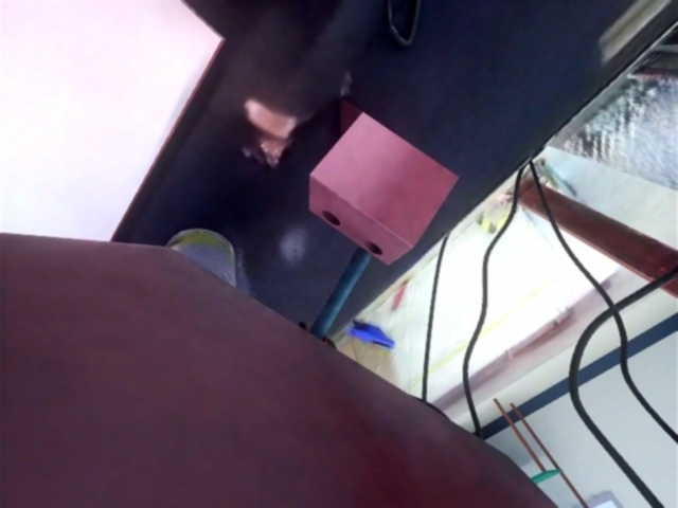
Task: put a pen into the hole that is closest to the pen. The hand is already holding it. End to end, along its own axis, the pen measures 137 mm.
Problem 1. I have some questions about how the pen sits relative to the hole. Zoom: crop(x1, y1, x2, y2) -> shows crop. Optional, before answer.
crop(290, 210, 400, 320)
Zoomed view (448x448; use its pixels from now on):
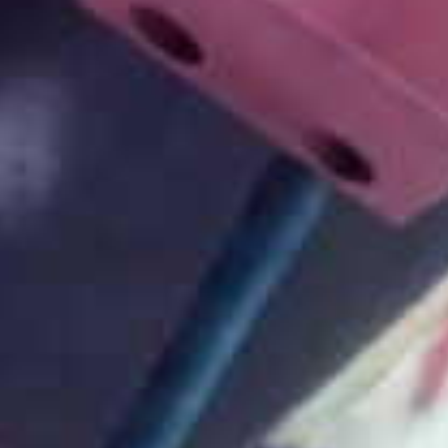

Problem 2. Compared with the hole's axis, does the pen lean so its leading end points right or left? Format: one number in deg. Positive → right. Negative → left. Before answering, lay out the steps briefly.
Leading end at (303, 170)
50 mm back along its center line: (148, 432)
If it were straight, that would be at (126, 421)
The difference has a component of 24.7 px right
At about 6.58 px/mm, that's 24.7 / 6.58 = 3.8 mm
Its tail end leans asin(3.8 / 50) = 4° that way, so its leading end points left
So: -4

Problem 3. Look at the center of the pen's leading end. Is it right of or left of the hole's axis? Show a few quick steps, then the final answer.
Leading end at (303, 170), hole at (335, 155)
Gap along the axis ≈ 5.4 mm
Pushed straight in, it lands at (320, 145)
Its miss has a component of 18.0 px left
Scale that way ≈ 6.0 px/mm
Offset = 18.0 / 6.0 = 3.0 mm
So: Left

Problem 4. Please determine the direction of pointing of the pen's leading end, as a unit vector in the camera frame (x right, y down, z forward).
[0.50, -0.79, 0.35]

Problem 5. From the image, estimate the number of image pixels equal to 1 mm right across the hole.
6.0

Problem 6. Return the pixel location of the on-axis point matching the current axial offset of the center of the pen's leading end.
(318, 180)
